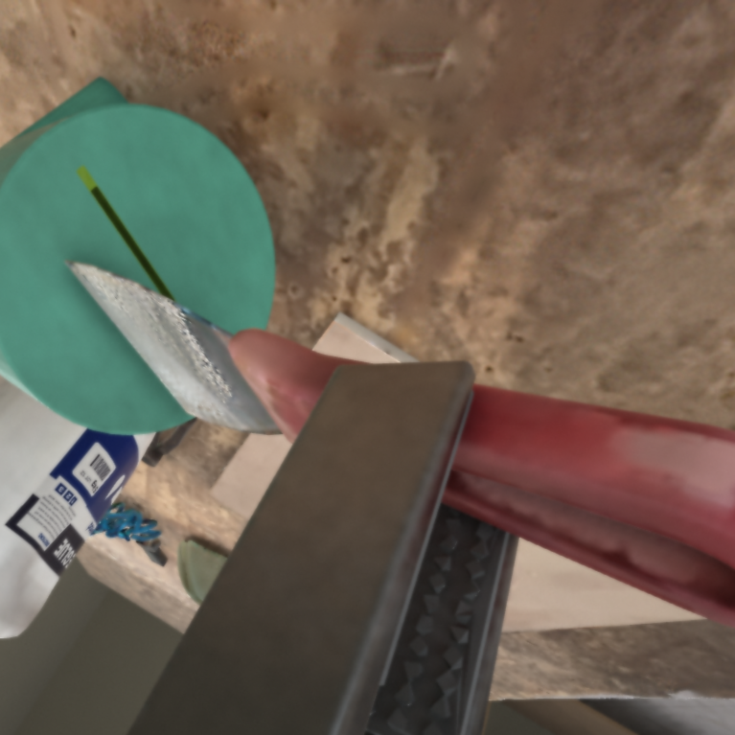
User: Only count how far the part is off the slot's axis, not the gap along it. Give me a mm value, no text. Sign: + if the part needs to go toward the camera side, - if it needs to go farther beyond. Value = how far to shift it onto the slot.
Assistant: -6.3
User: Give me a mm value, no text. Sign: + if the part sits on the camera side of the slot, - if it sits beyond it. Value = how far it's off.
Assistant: 6.3
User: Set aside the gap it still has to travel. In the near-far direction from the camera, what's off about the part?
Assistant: It's too near the camera.
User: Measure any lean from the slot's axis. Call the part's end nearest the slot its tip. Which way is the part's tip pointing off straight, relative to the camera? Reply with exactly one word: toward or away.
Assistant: away
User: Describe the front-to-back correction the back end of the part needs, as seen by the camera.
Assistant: Leaning away from the camera
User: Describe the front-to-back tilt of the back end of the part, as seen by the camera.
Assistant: Leaning toward the camera
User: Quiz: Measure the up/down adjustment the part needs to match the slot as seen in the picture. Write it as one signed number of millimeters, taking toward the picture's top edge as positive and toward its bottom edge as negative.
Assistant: +27.1 mm
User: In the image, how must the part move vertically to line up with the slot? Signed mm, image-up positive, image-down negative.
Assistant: +27.1 mm
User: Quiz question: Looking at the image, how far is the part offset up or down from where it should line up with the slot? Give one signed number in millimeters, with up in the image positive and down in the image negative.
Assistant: -27.1 mm
